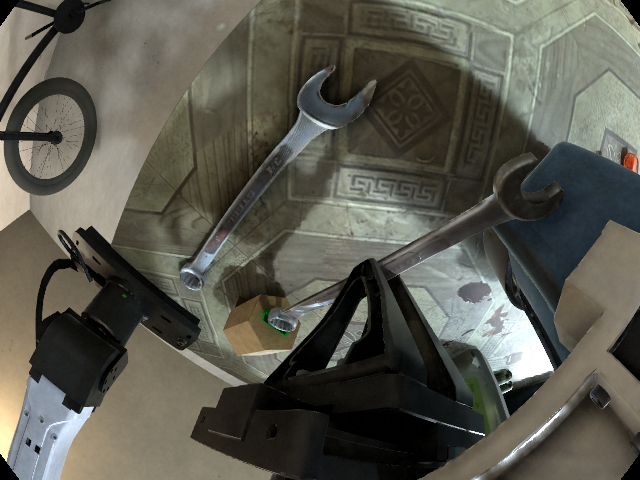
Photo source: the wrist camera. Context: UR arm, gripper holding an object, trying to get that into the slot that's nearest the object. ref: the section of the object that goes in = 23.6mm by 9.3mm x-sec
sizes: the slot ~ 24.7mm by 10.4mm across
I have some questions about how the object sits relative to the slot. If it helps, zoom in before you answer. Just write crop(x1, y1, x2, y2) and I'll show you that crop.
crop(250, 240, 380, 370)
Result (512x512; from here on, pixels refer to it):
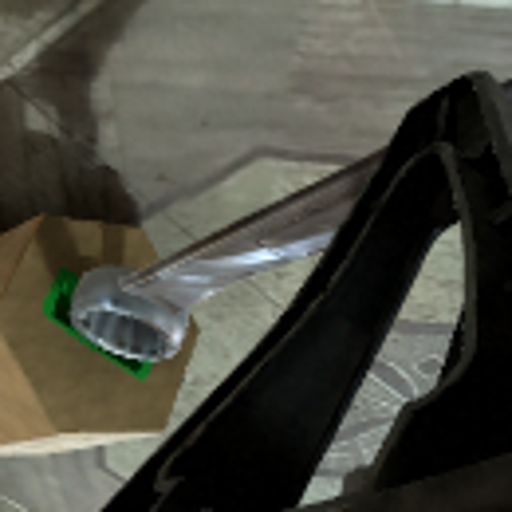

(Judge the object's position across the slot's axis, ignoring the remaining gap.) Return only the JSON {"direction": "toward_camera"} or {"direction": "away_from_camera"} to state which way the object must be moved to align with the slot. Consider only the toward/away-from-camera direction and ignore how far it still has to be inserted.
{"direction": "away_from_camera"}

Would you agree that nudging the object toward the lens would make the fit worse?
Yes

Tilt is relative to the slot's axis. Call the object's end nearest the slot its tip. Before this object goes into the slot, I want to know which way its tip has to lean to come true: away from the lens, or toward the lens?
Toward the lens

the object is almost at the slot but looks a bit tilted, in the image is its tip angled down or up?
its tip is angled down.
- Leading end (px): [99, 325]
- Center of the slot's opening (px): [103, 325]
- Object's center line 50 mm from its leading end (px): [244, 264]
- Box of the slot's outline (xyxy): [50, 274, 153, 374]
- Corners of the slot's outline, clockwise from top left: [68, 274], [153, 335], [138, 374], [50, 314]
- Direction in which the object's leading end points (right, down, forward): [-0.63, 0.44, 0.64]
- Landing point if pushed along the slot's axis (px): [91, 328]
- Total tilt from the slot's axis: 4°
